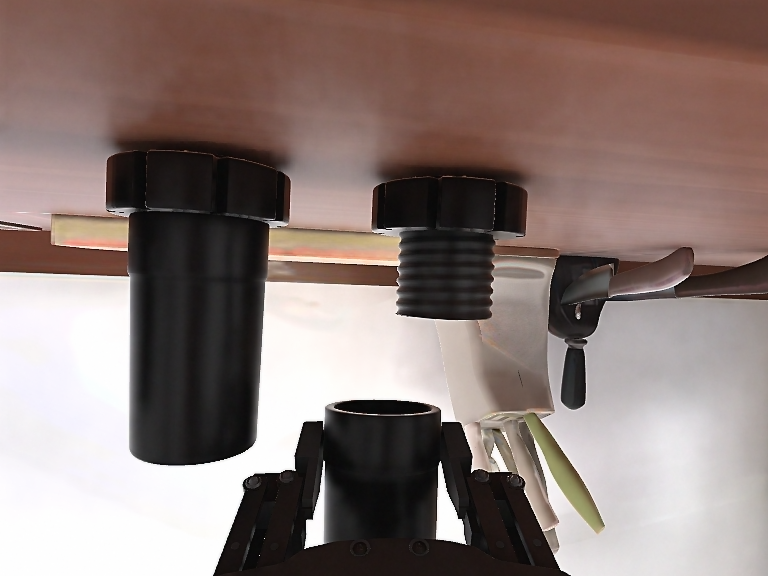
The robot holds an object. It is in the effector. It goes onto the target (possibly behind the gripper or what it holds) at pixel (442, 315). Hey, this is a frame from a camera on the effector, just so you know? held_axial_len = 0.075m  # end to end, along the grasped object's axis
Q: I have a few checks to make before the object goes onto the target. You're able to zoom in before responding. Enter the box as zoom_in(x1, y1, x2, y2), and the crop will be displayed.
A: zoom_in(200, 186, 590, 576)
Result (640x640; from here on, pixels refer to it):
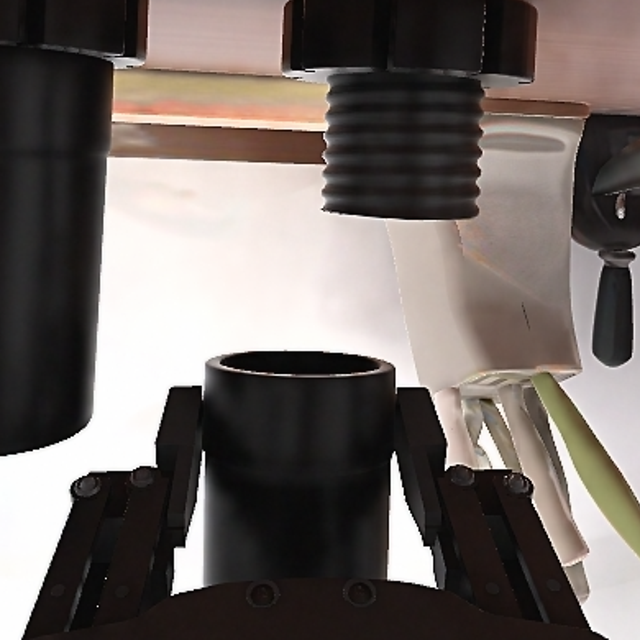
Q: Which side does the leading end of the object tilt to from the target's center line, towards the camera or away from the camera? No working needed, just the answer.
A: Away
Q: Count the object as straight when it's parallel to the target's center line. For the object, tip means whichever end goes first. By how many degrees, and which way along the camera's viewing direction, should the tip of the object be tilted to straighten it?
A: 8° toward the camera
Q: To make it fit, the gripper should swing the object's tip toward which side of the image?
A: Right
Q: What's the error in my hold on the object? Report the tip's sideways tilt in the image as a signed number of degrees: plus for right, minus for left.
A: -2°
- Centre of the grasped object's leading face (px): (300, 362)
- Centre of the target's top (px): (398, 212)
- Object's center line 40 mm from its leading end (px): (295, 545)
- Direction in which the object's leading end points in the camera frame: [0.02, -0.99, 0.10]
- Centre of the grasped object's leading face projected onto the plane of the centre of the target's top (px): (306, 208)
